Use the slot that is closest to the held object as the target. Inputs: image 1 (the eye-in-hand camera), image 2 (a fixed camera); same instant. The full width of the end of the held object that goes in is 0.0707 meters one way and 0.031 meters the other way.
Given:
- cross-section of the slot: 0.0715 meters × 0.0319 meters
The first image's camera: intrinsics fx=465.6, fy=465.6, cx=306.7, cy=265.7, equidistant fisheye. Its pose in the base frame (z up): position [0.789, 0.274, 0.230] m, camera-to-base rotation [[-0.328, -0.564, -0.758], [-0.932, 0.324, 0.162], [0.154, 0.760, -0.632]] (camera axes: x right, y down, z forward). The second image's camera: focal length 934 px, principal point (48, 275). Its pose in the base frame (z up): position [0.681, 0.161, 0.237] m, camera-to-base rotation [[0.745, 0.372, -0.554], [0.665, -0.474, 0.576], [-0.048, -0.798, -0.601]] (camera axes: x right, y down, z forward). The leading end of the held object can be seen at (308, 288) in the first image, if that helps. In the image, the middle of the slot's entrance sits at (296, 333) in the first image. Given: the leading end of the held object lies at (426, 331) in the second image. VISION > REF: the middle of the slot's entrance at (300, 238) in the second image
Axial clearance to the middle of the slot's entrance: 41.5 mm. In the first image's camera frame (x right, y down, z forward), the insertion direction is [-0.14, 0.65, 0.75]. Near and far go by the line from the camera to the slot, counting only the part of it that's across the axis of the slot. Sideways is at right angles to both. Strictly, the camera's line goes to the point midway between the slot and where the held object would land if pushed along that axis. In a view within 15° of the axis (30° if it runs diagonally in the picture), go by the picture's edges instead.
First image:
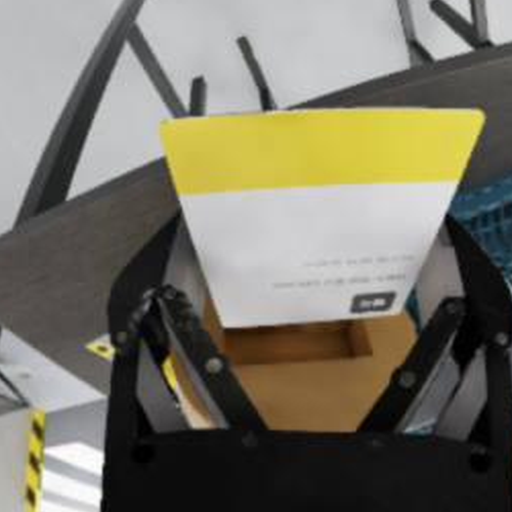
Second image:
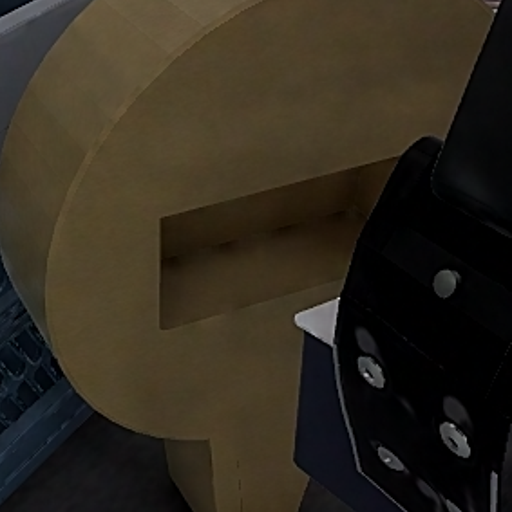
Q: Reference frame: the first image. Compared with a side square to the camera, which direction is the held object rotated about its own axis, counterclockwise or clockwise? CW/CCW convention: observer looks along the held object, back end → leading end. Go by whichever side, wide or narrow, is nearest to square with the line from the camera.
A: Counterclockwise

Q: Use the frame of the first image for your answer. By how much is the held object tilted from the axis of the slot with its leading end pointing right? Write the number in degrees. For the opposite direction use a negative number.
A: +5

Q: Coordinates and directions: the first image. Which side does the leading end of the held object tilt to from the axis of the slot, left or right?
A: Right

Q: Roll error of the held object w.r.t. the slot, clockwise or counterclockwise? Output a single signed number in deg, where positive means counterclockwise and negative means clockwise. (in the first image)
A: -3

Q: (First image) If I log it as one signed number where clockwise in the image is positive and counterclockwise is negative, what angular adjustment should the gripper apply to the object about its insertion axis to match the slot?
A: -3°

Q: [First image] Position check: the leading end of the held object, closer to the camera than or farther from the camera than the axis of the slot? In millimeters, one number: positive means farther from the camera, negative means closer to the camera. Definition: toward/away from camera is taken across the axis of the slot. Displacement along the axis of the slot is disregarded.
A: -4.2

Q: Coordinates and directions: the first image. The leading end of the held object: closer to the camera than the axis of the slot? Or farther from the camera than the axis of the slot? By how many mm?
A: 4.2 mm closer

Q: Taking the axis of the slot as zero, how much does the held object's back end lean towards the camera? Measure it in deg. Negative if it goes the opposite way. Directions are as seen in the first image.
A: +12

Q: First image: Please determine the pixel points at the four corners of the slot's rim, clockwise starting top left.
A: (221, 309), (359, 303), (373, 356), (224, 366)

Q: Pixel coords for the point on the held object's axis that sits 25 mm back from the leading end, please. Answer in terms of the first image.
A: (310, 256)

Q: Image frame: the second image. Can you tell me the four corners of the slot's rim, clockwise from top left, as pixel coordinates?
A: (160, 216), (443, 143), (417, 256), (157, 333)

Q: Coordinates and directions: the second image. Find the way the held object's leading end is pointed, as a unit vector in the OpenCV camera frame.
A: [-0.47, -0.37, 0.80]

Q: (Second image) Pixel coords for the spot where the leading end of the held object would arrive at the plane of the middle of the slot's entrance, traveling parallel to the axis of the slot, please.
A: (305, 222)

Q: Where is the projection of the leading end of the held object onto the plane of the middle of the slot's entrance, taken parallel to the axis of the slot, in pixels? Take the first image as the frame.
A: (296, 341)
